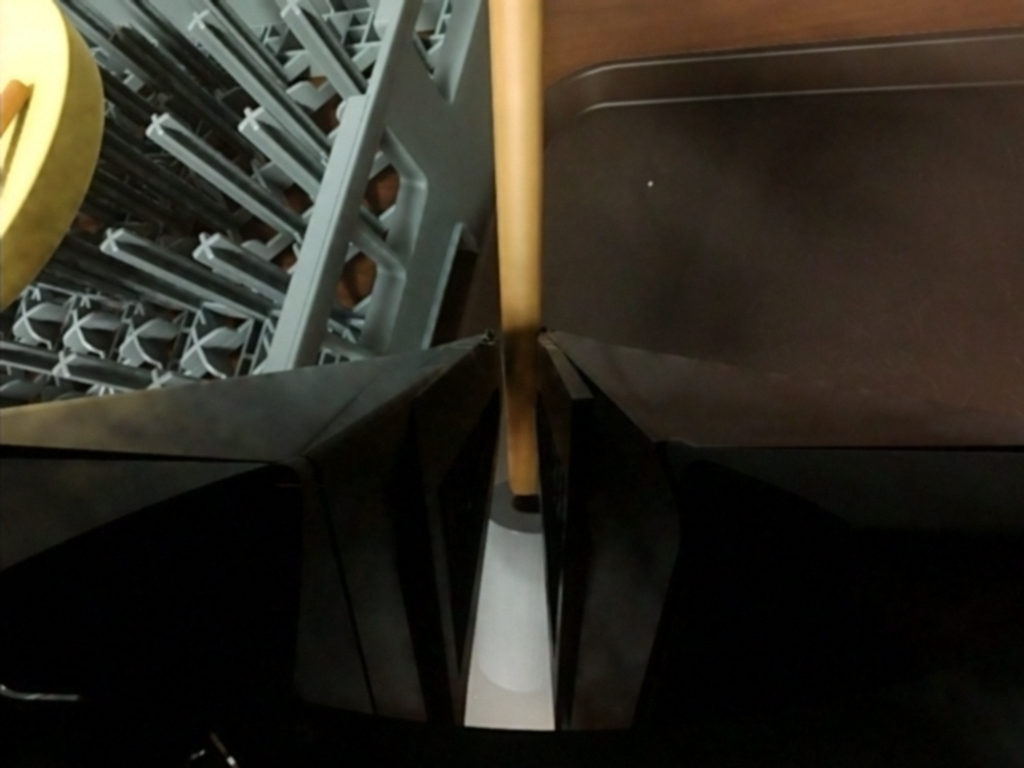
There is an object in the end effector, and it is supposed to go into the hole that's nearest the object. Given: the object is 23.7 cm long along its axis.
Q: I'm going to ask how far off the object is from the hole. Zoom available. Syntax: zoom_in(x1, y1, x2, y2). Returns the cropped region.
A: zoom_in(400, 390, 630, 620)
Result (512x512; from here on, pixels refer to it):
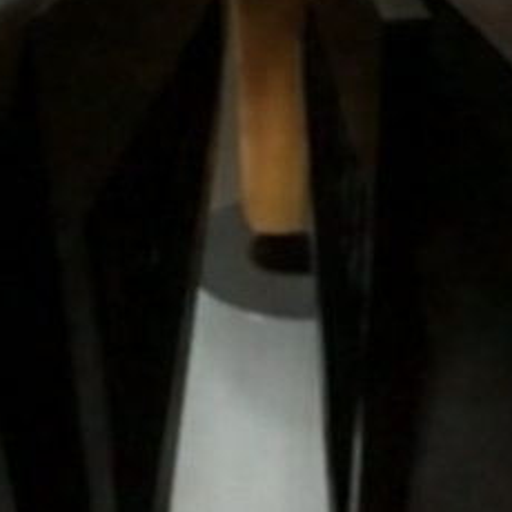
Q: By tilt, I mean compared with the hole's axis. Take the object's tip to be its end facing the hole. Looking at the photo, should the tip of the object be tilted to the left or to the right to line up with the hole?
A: To the left.
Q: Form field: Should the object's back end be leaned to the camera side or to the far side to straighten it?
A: The back end should be leaned 15° to the far side.
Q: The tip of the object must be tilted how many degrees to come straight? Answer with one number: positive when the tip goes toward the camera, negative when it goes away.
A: +15°
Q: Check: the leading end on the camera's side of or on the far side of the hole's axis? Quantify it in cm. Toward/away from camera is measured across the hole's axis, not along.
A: 0.90 cm to the camera's side
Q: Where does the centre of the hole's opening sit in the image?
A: (290,252)
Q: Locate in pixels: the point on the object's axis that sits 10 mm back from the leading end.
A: (275,146)
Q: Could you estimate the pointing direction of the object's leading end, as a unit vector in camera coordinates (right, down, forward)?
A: [0.02, 0.85, 0.53]
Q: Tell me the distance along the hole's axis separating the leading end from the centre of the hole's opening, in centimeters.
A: 1.02
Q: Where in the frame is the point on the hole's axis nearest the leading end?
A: (294,177)
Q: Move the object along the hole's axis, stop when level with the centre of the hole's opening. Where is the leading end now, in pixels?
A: (272,294)
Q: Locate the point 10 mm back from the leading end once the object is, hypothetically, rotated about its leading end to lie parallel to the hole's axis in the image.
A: (281,133)
